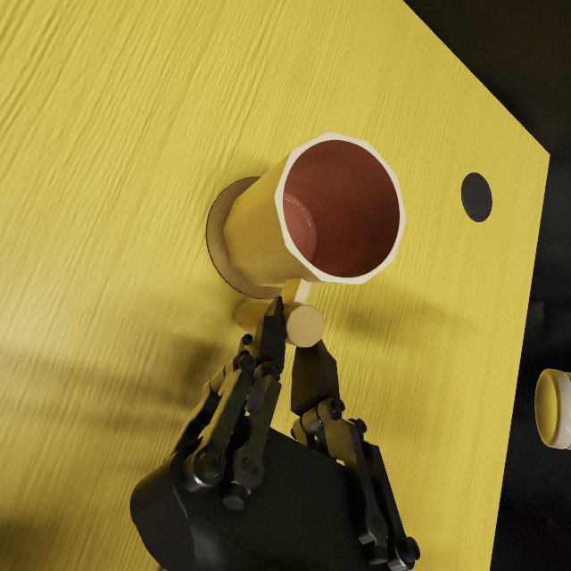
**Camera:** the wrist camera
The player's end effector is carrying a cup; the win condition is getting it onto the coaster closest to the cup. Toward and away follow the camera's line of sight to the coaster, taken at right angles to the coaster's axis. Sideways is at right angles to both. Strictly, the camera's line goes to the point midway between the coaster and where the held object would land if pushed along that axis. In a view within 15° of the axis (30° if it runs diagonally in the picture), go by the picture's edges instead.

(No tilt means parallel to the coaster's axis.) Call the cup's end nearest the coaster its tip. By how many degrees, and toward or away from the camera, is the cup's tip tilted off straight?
6 degrees, away from the camera.
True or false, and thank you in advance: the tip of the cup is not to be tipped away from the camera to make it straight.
True
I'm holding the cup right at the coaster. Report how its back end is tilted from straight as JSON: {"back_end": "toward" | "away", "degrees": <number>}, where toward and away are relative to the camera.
{"back_end": "toward", "degrees": 6}
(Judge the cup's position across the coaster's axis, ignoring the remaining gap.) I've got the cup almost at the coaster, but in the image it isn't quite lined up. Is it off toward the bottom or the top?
bottom
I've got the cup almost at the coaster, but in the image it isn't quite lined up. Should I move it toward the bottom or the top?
top
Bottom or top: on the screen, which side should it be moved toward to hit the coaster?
top
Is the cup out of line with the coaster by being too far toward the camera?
No
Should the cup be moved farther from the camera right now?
No
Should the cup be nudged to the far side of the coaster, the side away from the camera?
No
